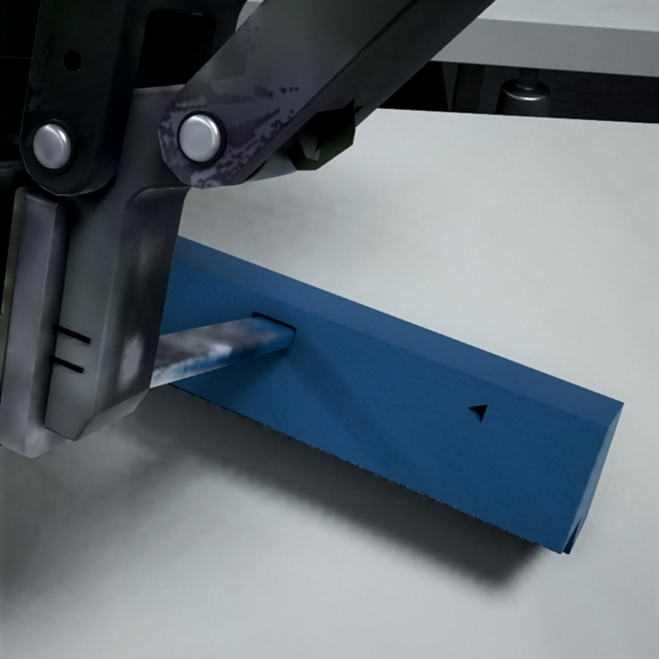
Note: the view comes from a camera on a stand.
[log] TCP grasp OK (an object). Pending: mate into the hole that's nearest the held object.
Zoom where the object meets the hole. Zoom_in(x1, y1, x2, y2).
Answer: zoom_in(200, 270, 340, 410)
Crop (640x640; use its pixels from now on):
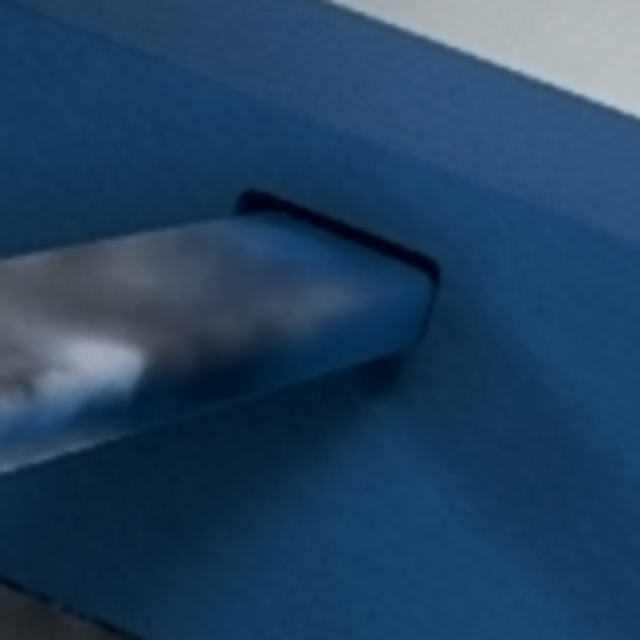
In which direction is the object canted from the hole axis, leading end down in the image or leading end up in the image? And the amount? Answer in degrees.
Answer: up, 1°
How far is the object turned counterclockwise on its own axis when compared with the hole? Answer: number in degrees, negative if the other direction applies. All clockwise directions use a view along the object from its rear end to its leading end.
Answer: -1
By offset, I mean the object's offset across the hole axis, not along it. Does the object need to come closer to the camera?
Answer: No.
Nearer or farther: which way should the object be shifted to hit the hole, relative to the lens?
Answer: Farther
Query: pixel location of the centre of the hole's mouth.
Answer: [329, 269]
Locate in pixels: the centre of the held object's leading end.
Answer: [345, 276]
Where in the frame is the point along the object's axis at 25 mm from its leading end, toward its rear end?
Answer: [98, 343]
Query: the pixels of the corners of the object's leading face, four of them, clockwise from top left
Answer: [269, 203], [445, 277], [423, 351], [247, 276]
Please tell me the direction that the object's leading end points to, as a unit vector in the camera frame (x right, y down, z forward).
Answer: [0.39, -0.12, 0.91]
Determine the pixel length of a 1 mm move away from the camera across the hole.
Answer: 17.9
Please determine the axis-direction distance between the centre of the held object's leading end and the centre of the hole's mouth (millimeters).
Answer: 1.7 mm
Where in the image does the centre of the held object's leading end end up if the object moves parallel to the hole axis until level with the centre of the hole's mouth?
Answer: [360, 273]
